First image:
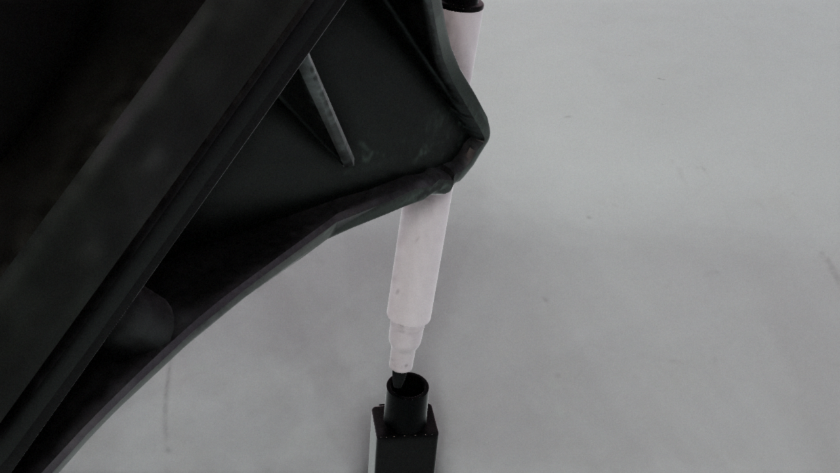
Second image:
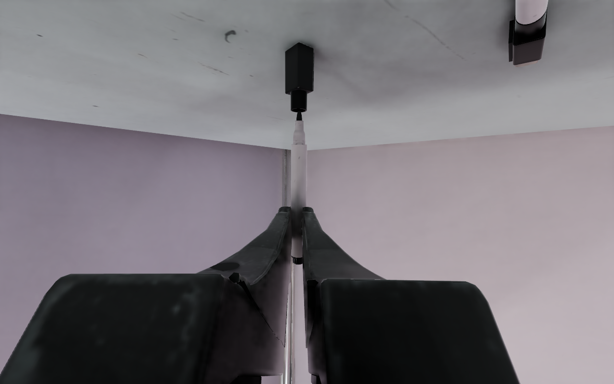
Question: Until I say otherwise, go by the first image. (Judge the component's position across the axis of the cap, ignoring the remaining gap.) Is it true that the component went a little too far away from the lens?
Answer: No

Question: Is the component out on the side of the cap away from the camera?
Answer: No

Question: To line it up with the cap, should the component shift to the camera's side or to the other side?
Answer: the other side

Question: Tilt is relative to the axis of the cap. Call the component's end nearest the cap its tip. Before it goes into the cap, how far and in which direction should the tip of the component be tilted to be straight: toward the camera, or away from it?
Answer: 4° away from the camera

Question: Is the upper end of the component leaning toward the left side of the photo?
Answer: No

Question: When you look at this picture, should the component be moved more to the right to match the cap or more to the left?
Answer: right

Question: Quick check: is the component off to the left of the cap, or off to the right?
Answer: It's off to the left.
